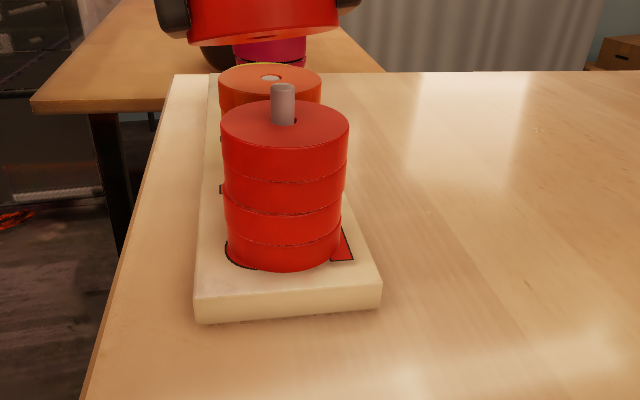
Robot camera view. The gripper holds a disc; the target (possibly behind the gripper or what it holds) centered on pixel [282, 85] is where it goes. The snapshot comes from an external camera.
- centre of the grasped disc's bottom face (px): (264, 37)
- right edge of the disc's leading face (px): (338, 28)
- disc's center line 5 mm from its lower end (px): (261, 15)
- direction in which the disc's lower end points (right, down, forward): [0.12, 0.96, 0.27]

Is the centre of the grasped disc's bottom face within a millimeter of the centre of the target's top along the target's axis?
no
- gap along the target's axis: 14.6 mm
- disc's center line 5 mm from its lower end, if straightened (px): (264, 15)
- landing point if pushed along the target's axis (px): (265, 94)

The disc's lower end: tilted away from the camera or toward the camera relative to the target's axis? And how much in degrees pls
toward, 16°

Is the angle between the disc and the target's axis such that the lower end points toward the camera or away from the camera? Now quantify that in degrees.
toward, 16°

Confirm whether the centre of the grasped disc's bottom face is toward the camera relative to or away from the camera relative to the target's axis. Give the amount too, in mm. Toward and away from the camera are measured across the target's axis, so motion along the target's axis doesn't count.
toward, 7.4 mm

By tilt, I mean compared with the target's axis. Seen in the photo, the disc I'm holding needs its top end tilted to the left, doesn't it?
No

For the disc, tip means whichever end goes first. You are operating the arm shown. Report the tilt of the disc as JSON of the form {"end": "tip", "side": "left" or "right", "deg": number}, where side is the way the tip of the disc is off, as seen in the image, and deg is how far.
{"end": "tip", "side": "right", "deg": 8}
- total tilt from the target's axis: 18°
